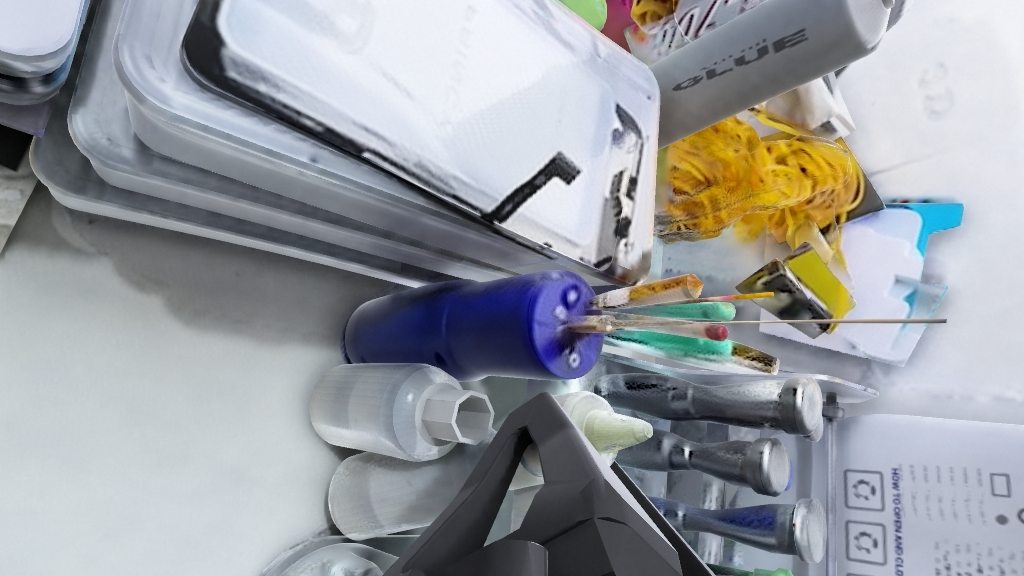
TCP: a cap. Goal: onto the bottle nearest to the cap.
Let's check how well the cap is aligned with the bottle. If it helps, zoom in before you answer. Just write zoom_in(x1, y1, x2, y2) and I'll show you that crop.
zoom_in(380, 240, 710, 570)
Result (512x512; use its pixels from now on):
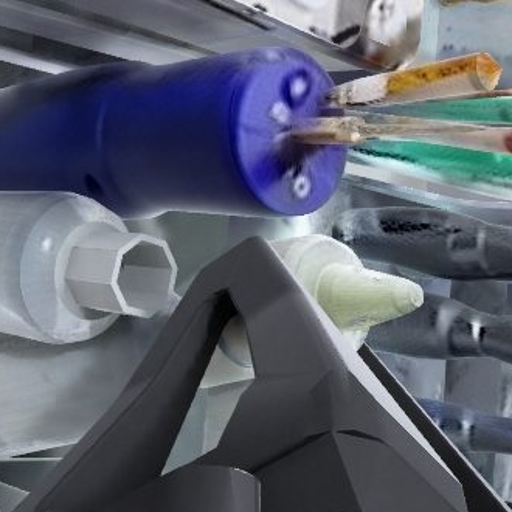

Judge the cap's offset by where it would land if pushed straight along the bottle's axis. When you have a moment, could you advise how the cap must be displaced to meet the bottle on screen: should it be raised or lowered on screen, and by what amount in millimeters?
Raised, 3.6 mm

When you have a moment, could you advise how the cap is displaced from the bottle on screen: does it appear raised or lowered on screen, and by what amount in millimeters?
Lowered, 3.6 mm

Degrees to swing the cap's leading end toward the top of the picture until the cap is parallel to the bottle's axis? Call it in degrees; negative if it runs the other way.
9

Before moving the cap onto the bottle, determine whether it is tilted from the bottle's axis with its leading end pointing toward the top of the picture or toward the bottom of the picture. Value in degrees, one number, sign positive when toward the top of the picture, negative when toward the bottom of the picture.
-9

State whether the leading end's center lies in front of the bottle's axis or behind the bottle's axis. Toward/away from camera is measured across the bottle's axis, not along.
Behind

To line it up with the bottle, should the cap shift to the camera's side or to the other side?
the camera's side

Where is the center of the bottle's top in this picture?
(144, 275)

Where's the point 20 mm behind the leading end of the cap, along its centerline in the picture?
(326, 298)

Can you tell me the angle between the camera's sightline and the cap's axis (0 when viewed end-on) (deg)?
43 degrees

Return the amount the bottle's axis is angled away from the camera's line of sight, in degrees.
38 degrees

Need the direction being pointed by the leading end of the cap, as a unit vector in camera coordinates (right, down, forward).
[-0.64, 0.25, 0.72]

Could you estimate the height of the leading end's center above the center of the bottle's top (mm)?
31.0 mm

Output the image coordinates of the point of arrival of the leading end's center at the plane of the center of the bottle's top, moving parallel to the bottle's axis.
(150, 293)
